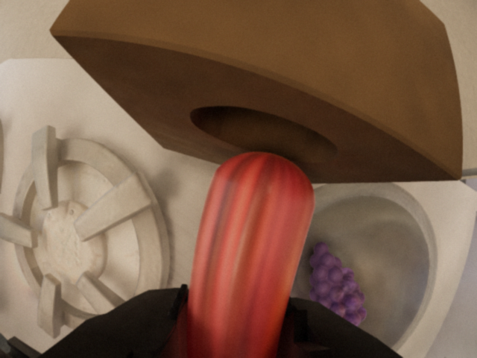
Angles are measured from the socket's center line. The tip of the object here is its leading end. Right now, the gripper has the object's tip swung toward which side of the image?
Left

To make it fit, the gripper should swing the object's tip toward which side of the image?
Right

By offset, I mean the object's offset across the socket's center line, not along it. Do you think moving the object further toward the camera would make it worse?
No

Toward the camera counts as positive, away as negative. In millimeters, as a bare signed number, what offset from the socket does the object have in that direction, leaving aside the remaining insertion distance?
-10

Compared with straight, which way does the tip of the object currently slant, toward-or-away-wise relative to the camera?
Toward the camera

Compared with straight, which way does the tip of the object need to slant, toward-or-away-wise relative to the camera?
Away from the camera

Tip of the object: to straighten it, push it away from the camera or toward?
Away
